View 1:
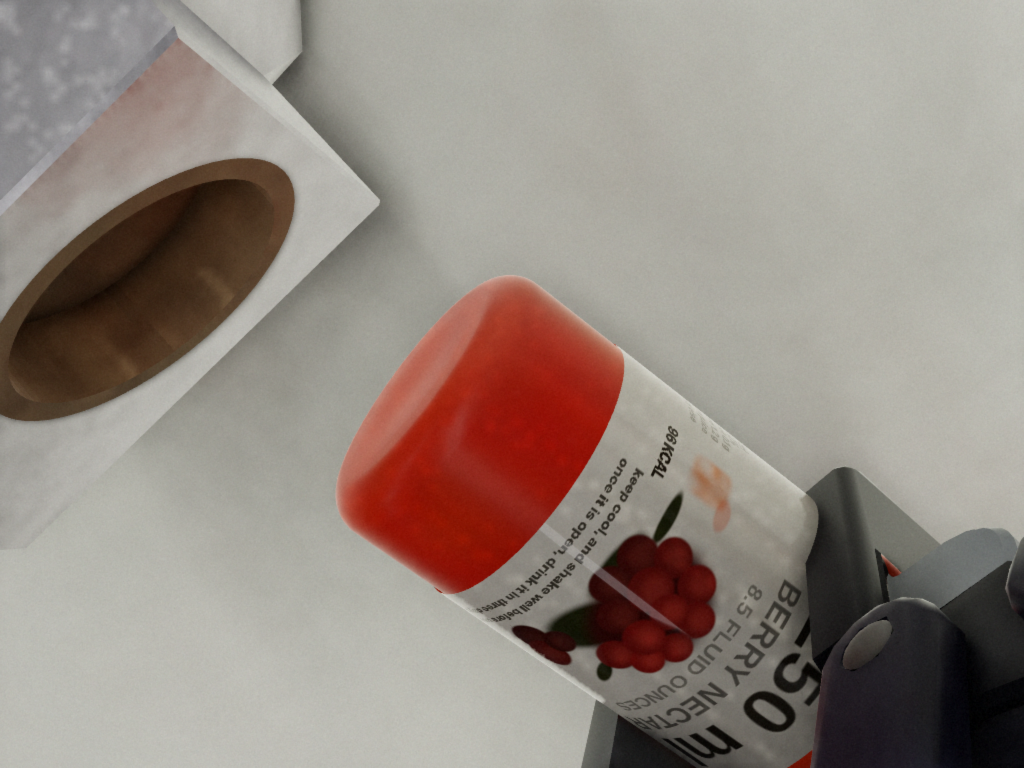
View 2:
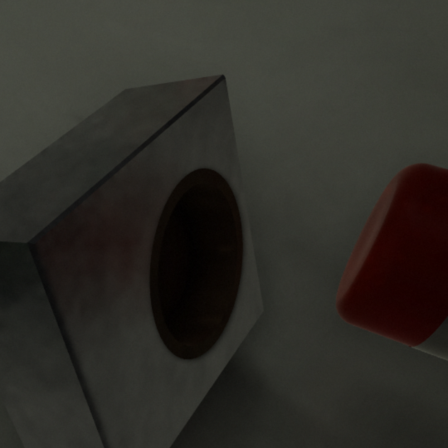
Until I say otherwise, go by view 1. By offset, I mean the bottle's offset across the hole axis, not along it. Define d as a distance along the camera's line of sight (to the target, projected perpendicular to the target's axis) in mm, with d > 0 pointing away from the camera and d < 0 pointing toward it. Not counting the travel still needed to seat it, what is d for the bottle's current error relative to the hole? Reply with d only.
-1.5

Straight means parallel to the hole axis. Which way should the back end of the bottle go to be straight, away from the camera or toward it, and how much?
Toward the camera, 24.3 degrees.

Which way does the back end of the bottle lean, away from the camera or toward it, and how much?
Away from the camera, 24.3 degrees.

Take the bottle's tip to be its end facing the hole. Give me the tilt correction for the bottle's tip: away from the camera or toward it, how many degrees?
Away from the camera, 24.3°

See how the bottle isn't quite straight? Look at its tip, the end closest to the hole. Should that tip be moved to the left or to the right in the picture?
Right

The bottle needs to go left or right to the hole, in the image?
Left
